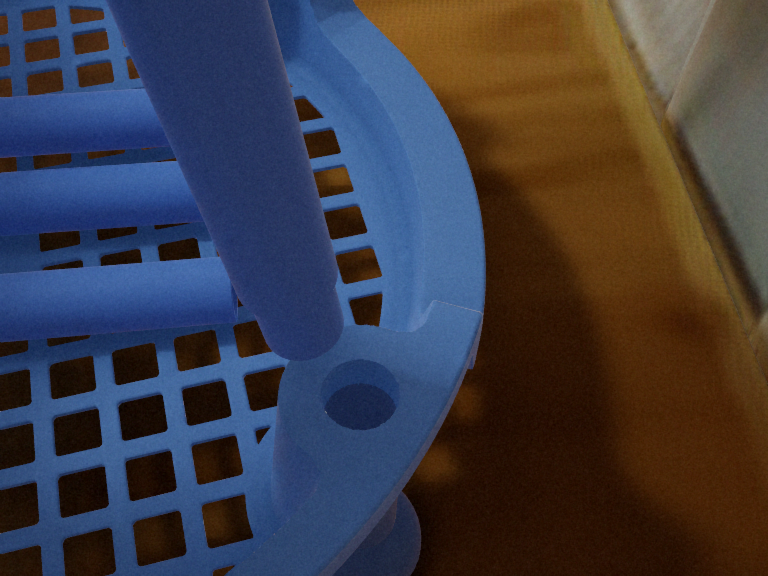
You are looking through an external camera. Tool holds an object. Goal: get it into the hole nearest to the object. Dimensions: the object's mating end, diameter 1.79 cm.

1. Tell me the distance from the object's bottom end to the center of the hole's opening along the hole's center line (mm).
21.5
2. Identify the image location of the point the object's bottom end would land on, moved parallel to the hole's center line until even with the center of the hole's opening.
[308, 375]
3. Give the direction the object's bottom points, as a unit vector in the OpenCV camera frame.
[0.11, 0.55, 0.83]
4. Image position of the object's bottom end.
[304, 327]
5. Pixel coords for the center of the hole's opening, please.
[360, 393]
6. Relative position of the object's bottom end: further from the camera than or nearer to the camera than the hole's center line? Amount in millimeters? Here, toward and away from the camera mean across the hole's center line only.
5.8 mm further
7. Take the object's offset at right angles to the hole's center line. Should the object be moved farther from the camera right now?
No
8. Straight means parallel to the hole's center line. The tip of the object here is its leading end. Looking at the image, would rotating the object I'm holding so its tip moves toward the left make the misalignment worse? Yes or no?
No
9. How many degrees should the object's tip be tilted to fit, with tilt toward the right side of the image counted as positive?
-8°
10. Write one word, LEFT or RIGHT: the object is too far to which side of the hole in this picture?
LEFT
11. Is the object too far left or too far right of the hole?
left
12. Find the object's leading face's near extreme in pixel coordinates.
[305, 363]
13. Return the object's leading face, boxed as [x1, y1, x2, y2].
[264, 293, 344, 363]
